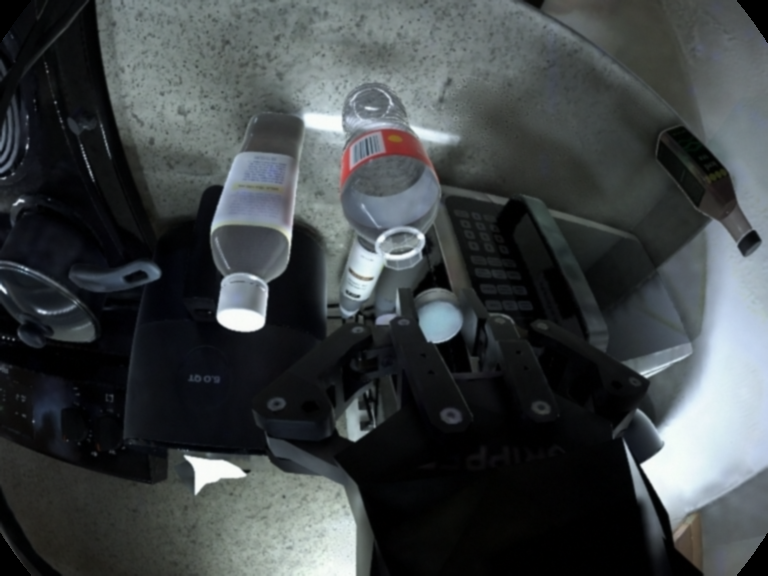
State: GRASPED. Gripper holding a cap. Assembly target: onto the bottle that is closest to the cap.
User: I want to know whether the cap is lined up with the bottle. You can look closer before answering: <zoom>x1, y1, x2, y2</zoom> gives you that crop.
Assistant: <zoom>340, 220, 490, 370</zoom>
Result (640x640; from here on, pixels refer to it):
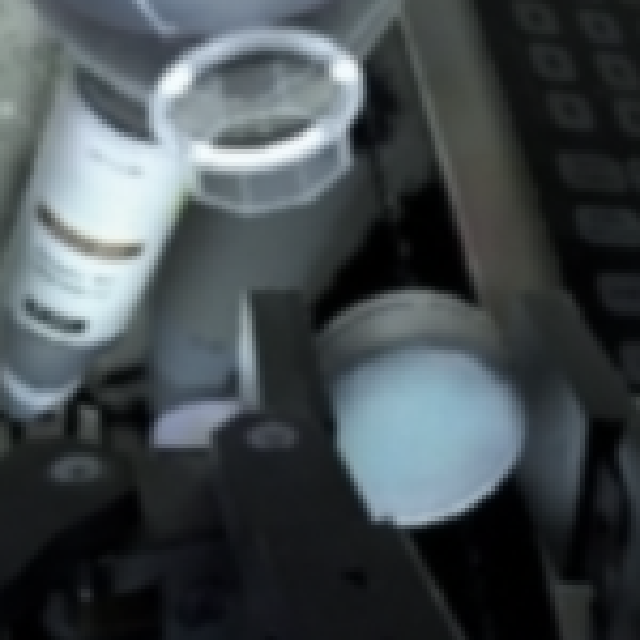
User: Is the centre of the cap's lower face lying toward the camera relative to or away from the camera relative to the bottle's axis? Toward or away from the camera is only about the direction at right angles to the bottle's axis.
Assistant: Away
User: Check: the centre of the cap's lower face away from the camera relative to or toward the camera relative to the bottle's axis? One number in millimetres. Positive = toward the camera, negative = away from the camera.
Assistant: -14.4
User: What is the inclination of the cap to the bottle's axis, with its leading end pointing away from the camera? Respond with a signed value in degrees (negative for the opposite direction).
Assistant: 32
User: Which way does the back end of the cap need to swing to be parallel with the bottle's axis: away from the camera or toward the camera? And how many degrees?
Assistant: 32° away
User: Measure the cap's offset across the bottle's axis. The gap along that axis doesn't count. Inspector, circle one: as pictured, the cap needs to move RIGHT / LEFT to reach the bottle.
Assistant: Left
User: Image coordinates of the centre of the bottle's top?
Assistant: (268, 163)
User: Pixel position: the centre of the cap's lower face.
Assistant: (403, 388)
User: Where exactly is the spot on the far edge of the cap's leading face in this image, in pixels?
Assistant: (421, 477)
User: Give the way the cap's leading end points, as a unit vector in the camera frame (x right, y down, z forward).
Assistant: [-0.03, -0.44, 0.90]
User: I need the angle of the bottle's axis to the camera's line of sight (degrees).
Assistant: 53
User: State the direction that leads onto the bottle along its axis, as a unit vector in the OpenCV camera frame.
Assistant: [-0.12, -0.84, 0.53]
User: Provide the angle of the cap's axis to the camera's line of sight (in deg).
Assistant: 32
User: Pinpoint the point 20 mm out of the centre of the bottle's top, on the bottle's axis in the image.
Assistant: (293, 294)
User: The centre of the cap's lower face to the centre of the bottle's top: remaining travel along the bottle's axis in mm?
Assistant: 28.5 mm
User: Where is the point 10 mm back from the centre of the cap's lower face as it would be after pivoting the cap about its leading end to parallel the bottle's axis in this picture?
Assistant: (419, 459)
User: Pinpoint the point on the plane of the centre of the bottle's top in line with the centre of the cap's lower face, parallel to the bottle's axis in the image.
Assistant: (361, 206)
